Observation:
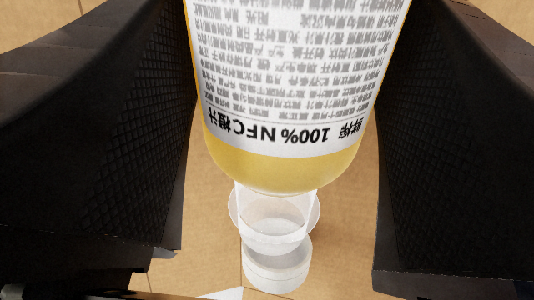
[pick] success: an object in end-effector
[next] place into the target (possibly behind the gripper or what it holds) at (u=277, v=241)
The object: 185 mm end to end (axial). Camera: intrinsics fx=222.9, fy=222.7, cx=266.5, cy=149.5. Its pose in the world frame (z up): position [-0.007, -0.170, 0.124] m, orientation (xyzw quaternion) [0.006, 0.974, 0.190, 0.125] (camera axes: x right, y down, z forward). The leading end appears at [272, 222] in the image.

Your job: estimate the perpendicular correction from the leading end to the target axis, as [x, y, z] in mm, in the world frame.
[-2.5, 0.3, -6.3]
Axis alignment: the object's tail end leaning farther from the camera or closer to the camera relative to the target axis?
closer
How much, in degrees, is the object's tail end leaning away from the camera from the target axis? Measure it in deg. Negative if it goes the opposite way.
-14
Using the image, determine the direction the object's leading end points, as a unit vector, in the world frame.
[0.16, 0.96, -0.24]
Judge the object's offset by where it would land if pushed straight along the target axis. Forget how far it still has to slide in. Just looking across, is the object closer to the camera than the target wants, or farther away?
closer
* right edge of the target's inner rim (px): [309, 244]
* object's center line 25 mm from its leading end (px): [275, 188]
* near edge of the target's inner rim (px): [275, 269]
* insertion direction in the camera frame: [-0.05, 0.92, 0.39]
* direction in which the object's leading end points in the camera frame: [-0.04, 0.80, 0.60]
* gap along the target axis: 17.9 mm
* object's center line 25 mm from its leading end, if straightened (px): [275, 180]
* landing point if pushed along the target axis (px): [270, 248]
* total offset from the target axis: 6.8 mm
